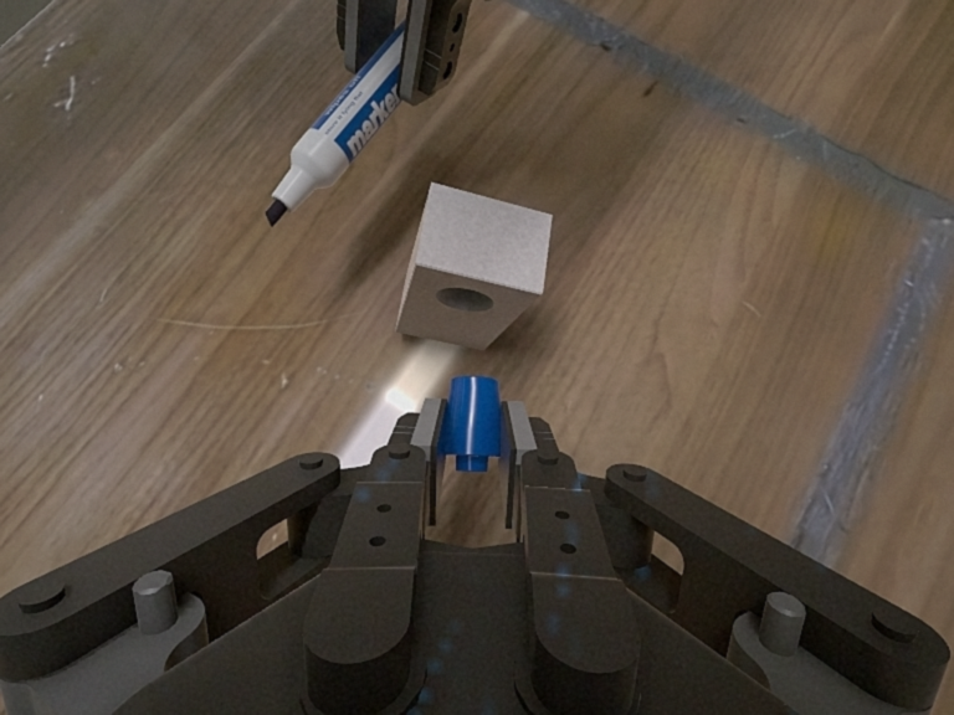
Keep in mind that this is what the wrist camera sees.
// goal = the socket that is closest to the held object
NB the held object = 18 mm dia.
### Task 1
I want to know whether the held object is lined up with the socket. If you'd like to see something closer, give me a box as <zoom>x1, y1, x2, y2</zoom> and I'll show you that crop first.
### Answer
<zoom>310, 210, 650, 550</zoom>
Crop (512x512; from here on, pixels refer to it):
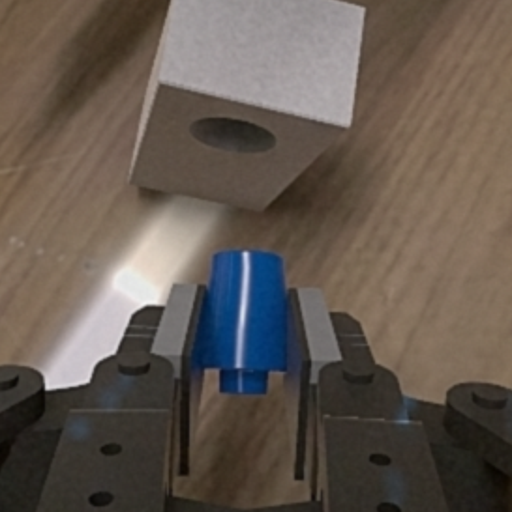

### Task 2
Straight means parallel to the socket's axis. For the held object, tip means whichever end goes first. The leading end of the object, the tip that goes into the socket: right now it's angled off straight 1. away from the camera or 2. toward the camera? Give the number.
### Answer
2

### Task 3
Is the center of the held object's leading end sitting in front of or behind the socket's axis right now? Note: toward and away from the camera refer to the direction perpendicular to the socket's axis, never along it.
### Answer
in front

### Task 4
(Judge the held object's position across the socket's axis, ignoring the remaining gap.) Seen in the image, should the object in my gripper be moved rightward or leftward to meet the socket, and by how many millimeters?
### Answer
Leftward, 7.5 mm
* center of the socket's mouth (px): (232,136)
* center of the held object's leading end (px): (248,256)
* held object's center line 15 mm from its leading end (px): (245,328)
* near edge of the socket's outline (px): (234,118)
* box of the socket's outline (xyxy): [188, 117, 276, 152]
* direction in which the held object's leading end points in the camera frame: [0.04, -0.97, 0.22]
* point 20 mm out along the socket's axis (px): (218,219)
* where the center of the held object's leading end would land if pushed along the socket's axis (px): (267,131)
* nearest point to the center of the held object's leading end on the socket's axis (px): (212,257)
